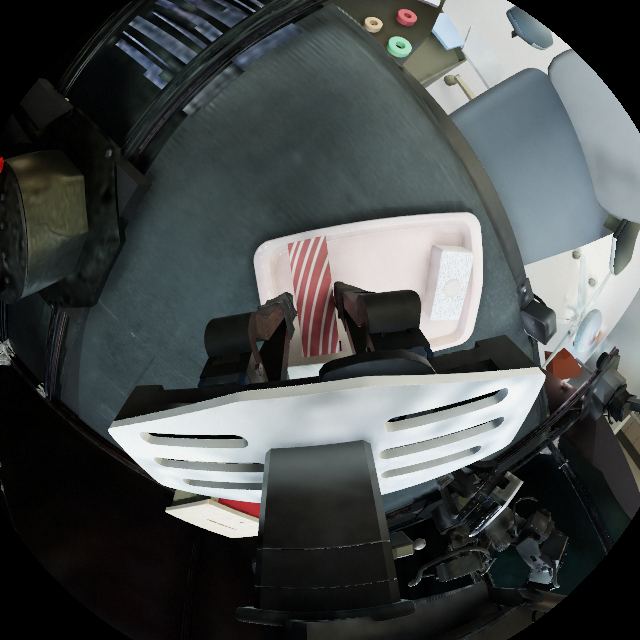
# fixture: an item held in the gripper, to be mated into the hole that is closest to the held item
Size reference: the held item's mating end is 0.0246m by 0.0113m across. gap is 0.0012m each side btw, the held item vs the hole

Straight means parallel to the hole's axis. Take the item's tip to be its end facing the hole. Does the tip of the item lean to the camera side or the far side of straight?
It leans to the camera side, by 16.7°.
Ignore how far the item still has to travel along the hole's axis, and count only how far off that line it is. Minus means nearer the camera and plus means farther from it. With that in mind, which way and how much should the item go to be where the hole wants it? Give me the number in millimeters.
+14.3 mm
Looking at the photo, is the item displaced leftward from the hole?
Yes
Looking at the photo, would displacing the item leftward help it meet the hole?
No
